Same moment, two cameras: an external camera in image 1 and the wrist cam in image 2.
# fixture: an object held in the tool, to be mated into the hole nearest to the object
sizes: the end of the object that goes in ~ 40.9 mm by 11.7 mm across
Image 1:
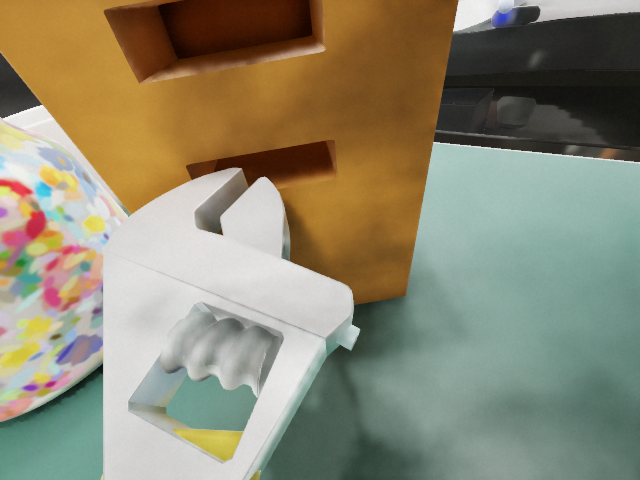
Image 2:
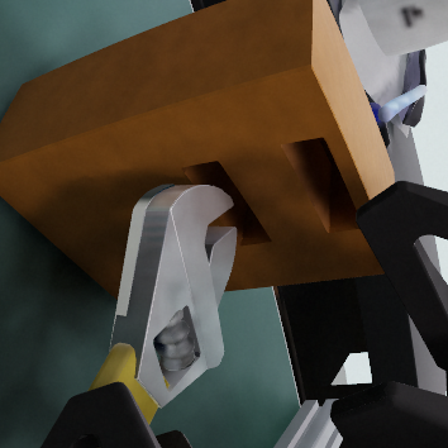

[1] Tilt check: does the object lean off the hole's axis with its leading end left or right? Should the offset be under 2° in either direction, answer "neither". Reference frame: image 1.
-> right

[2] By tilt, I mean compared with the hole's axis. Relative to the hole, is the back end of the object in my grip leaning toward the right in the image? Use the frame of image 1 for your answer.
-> No

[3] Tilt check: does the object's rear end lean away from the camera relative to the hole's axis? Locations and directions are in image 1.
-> yes

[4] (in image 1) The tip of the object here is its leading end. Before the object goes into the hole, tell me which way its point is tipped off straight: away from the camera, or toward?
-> Toward

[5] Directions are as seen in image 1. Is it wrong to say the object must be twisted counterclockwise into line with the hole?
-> No

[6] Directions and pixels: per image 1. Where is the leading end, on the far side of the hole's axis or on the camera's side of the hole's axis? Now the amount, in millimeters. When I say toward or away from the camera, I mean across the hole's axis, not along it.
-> far side, 3.2 mm

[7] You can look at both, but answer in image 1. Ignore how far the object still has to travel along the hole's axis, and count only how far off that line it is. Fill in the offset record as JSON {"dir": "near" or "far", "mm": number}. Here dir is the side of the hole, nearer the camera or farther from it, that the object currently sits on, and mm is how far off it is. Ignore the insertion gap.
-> {"dir": "far", "mm": 3.2}
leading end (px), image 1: [236, 181]
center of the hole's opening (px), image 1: [265, 172]
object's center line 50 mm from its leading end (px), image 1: [169, 383]
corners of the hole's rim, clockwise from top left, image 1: [183, 165], [334, 138], [338, 178], [203, 202]
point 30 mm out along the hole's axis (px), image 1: [259, 245]
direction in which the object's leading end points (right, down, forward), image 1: [0.03, -0.80, 0.60]
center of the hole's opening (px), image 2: [229, 206]
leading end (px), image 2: [217, 197]
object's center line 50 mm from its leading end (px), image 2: [145, 330]
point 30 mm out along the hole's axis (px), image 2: [214, 289]
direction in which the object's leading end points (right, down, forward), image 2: [0.44, -0.74, 0.51]
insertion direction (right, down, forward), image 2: [0.23, -0.83, 0.50]
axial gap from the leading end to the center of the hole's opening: 2.3 mm
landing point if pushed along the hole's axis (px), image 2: [218, 191]
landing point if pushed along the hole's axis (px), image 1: [237, 176]

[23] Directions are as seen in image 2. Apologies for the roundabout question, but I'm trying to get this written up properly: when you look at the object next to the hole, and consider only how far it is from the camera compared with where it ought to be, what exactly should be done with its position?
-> Move it farther from the camera
